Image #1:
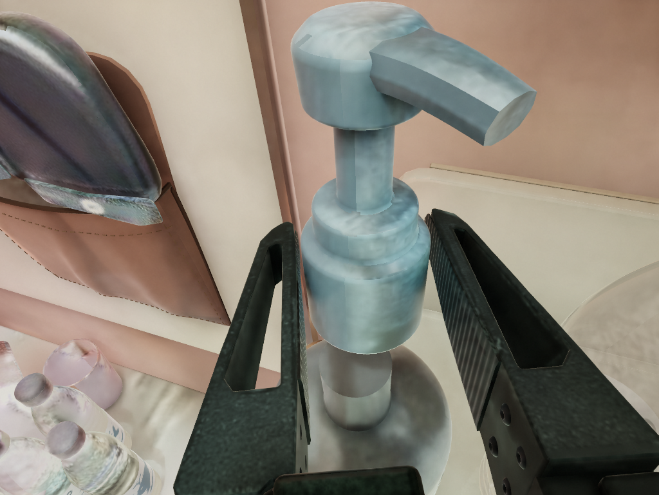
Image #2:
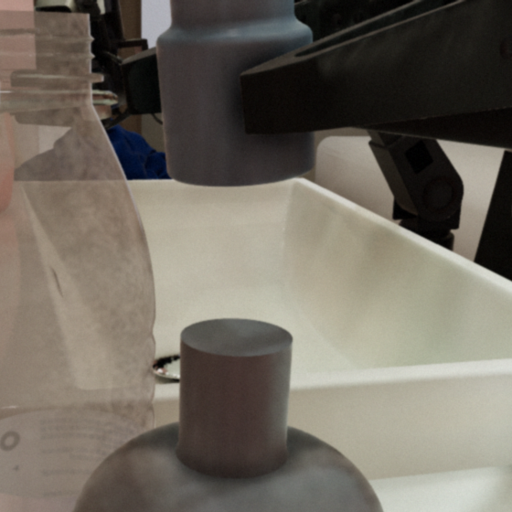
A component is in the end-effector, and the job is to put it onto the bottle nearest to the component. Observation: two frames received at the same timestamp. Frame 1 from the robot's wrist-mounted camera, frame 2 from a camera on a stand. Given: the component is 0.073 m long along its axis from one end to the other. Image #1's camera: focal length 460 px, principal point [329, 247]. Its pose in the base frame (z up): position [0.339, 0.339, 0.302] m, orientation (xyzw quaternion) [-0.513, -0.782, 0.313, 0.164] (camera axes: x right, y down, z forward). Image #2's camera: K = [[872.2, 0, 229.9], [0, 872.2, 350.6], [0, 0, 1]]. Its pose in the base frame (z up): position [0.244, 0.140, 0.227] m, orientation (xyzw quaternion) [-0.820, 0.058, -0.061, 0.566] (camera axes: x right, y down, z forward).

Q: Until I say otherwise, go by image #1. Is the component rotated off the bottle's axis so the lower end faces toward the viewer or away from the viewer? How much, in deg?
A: toward, 6 degrees

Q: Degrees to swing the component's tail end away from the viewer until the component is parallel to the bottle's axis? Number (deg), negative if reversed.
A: -6

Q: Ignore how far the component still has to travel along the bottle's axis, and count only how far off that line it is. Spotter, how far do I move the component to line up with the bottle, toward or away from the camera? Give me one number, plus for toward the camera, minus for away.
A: -2 mm

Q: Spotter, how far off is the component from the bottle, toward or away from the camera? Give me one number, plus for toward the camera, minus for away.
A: +2 mm
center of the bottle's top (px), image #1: [355, 362]
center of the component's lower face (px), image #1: [365, 308]
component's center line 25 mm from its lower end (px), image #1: [364, 237]
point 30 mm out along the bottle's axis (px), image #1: [352, 310]
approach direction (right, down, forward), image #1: [0.07, 0.66, 0.75]
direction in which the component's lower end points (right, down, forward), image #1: [0.06, 0.74, 0.67]
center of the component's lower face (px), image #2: [241, 170]
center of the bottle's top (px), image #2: [236, 336]
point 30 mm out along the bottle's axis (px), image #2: [242, 193]
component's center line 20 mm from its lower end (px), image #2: [235, 66]
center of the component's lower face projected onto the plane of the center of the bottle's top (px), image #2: [235, 330]
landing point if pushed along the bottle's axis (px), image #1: [366, 367]

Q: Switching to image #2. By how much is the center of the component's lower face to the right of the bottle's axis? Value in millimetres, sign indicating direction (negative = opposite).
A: 0
